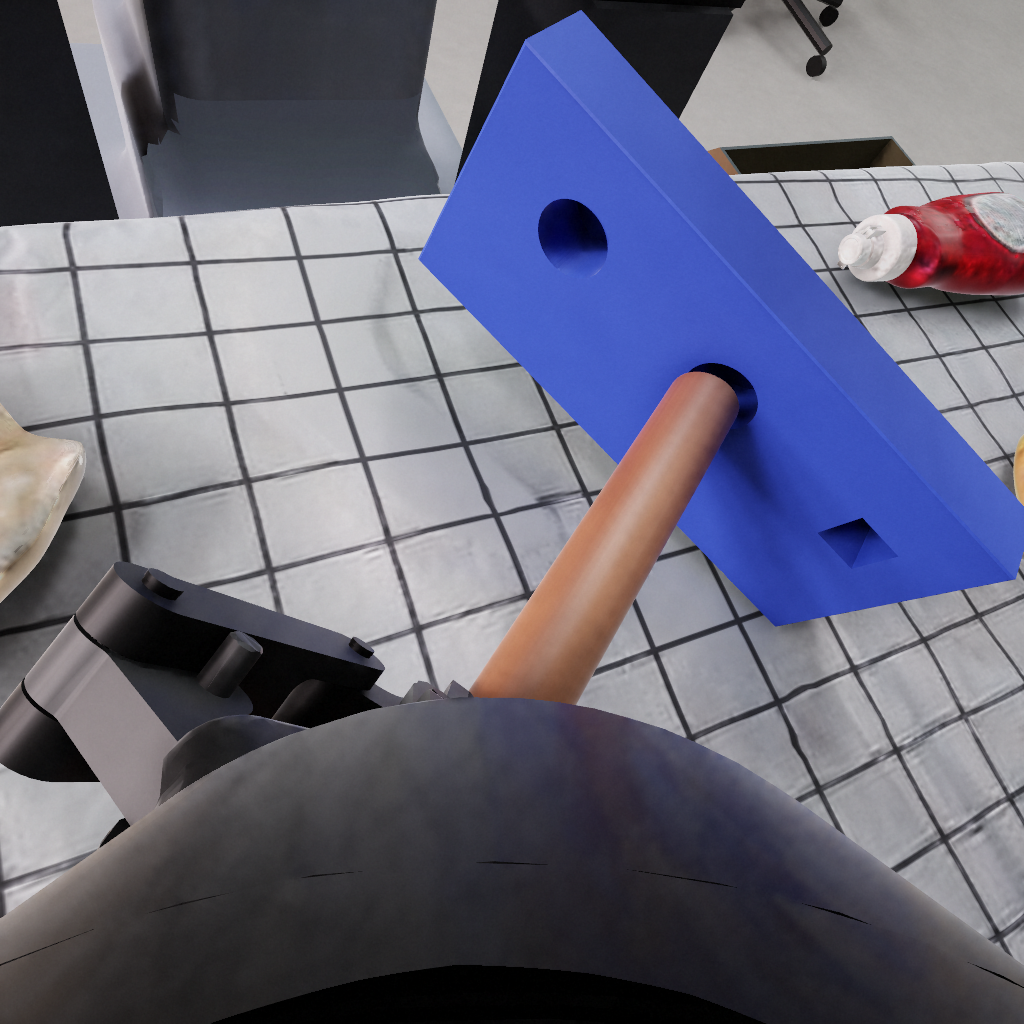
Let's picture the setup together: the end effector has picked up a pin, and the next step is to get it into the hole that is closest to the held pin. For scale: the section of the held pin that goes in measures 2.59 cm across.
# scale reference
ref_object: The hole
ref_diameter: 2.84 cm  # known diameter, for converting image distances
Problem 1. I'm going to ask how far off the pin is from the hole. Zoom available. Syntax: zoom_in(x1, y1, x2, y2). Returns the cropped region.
zoom_in(530, 310, 820, 600)
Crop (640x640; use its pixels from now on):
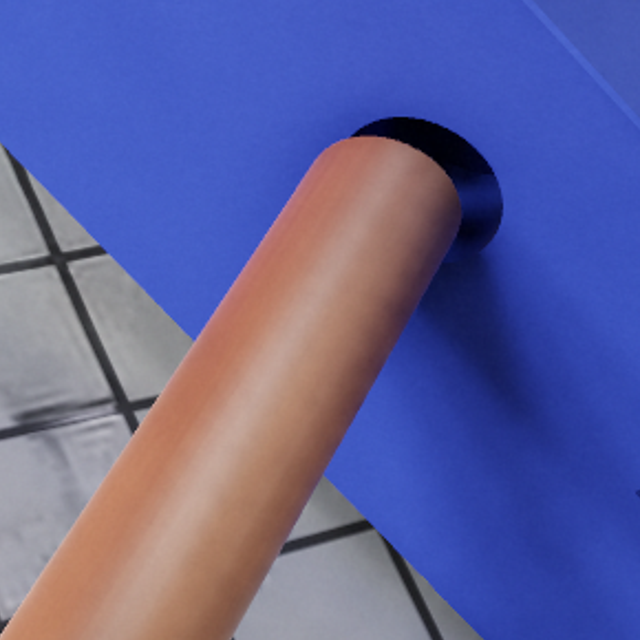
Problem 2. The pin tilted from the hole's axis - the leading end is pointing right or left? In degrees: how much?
Left, 4°
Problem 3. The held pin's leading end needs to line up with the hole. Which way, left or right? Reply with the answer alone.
Right
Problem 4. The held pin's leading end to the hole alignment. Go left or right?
Right
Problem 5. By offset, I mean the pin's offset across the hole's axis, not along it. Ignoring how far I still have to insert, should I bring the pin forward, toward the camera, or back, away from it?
I should bring it forward.
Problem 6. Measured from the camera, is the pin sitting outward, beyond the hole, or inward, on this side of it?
Outward
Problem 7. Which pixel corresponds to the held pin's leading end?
(385,197)
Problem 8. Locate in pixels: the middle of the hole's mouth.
(417,192)
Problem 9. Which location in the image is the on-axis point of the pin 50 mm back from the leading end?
(260,403)
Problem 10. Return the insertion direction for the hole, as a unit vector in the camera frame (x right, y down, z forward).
[0.57, -0.65, 0.50]
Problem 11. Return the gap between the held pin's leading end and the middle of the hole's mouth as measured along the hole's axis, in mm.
2.4 mm
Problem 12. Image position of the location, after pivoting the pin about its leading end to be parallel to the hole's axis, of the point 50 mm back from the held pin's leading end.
(240,389)
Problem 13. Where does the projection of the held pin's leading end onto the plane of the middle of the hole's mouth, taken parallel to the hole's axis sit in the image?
(391,189)
